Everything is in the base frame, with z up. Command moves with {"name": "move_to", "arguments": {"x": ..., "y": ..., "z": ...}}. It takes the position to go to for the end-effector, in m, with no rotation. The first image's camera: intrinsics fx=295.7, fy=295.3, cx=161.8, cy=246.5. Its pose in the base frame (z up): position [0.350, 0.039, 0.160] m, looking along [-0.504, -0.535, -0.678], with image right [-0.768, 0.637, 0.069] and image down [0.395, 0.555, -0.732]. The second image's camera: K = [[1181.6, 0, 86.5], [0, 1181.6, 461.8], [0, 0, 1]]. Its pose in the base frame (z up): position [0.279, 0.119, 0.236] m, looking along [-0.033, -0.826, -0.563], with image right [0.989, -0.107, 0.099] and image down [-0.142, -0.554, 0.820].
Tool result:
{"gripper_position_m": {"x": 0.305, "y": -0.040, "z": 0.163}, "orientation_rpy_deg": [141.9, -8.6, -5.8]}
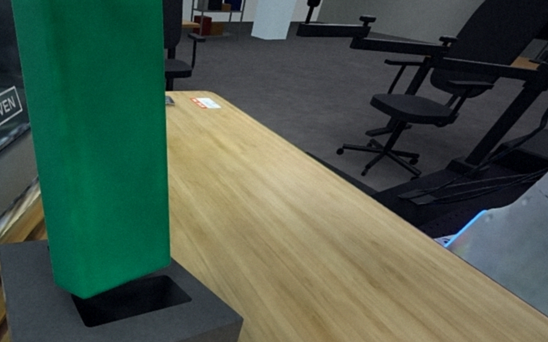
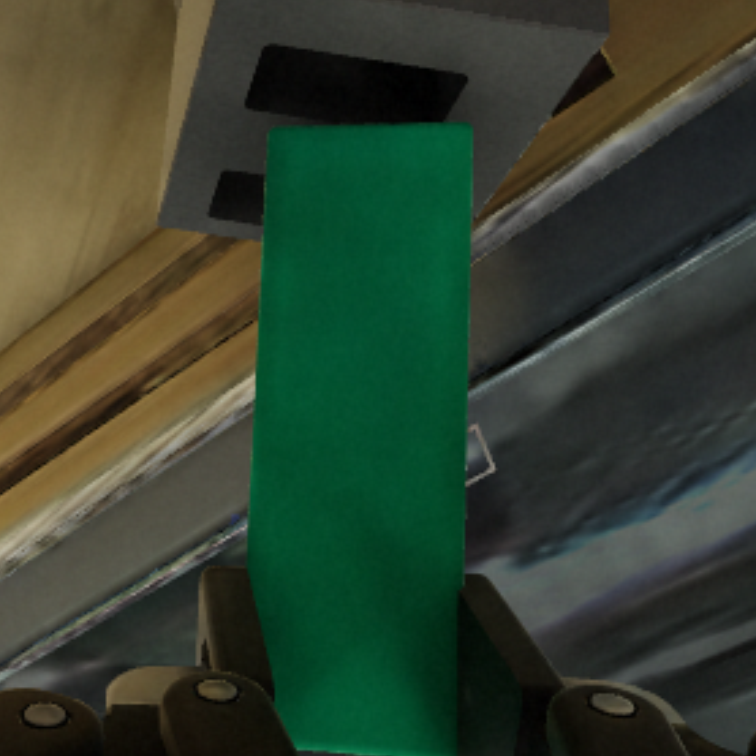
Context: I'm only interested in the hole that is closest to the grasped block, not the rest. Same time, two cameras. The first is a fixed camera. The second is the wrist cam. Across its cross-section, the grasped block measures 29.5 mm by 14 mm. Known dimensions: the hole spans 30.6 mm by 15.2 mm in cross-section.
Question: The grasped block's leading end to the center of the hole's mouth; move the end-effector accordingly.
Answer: {"name": "move_to", "arguments": {"x": 0.303, "y": -0.035, "z": 0.158}}
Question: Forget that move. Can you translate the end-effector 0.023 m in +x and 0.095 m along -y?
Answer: {"name": "move_to", "arguments": {"x": 0.328, "y": -0.135, "z": 0.163}}
